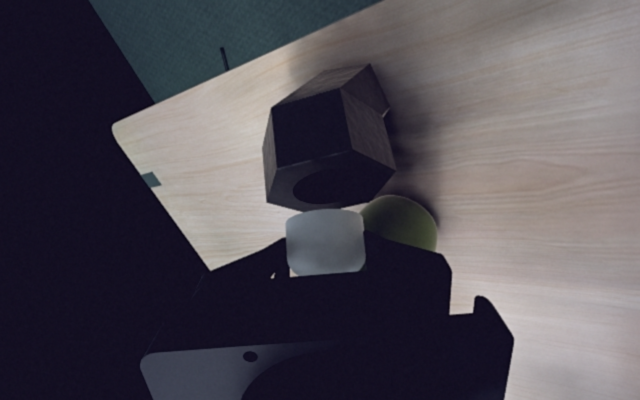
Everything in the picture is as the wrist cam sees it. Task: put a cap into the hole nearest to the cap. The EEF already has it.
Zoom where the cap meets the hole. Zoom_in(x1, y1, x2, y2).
zoom_in(210, 130, 380, 300)
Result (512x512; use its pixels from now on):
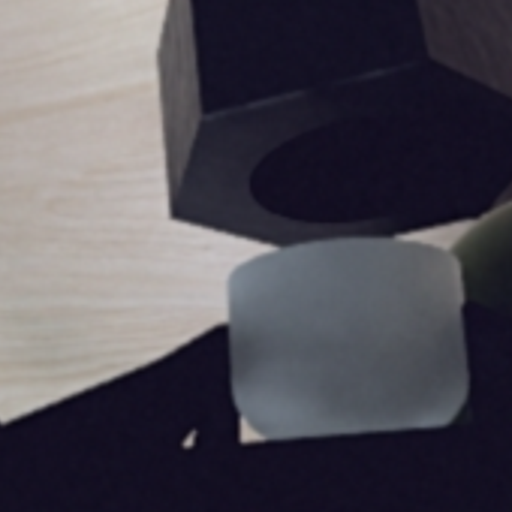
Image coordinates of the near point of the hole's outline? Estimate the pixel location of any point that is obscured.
(353, 120)
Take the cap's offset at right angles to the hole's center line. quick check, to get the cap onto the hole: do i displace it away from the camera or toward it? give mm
away from the camera, 8 mm
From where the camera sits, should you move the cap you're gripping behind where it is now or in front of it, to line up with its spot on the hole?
Behind
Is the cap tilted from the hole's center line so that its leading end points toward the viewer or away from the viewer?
Toward
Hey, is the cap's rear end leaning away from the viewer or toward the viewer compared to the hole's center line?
Away
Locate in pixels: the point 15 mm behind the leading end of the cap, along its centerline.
(348, 354)
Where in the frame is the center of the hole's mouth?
(360, 174)
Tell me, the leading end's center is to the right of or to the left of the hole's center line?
Left
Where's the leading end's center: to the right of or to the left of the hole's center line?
Left
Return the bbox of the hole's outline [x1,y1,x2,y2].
[249, 118, 470, 222]
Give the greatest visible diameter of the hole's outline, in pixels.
223
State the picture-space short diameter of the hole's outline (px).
99
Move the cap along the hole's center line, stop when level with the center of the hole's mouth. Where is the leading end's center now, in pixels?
(326, 162)
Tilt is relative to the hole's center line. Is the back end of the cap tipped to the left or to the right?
left
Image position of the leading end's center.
(343, 275)
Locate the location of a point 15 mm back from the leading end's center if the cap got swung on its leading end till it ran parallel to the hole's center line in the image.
(355, 352)
